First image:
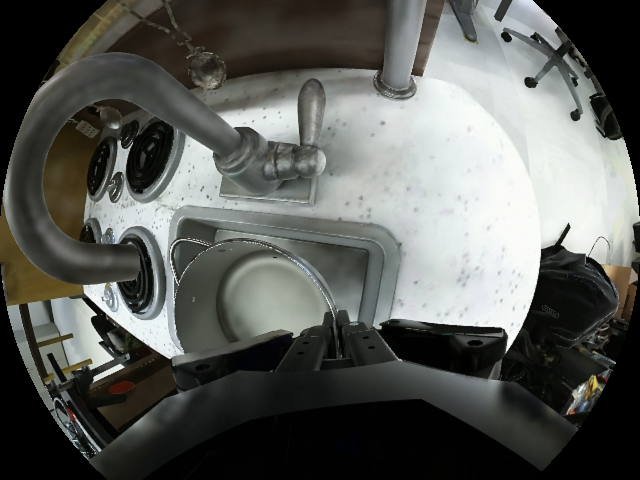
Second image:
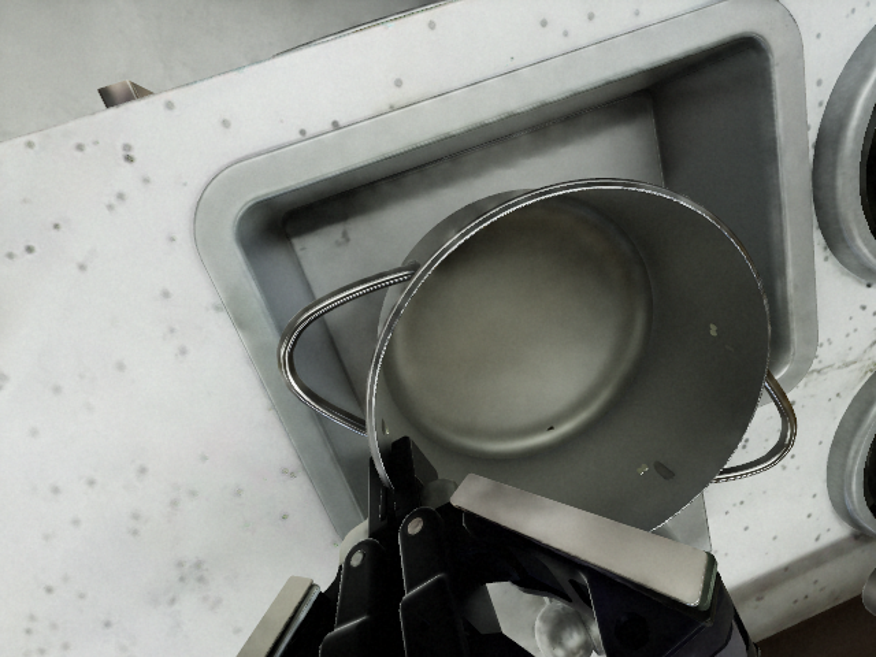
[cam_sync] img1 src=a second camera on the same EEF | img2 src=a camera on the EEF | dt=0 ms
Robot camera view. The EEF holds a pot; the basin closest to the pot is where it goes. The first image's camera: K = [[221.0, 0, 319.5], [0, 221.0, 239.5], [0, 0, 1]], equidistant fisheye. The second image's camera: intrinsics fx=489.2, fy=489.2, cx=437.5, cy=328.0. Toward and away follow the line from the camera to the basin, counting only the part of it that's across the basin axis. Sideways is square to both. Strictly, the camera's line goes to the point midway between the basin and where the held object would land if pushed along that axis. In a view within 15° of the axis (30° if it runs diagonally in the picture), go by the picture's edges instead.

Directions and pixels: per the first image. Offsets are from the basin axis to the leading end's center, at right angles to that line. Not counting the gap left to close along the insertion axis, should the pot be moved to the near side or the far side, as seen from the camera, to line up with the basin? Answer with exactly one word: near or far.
far

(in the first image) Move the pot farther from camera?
Yes

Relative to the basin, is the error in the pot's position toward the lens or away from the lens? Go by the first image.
Toward the lens

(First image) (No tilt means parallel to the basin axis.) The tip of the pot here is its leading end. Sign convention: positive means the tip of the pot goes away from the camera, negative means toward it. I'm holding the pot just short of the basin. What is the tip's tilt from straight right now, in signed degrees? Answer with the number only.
4

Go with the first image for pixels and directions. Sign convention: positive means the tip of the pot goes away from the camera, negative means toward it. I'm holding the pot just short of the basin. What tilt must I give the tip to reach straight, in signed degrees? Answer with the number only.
-4

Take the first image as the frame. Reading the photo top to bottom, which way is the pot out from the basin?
Toward the bottom

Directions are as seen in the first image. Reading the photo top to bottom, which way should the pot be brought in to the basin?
Toward the top

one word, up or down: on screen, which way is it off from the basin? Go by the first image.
down
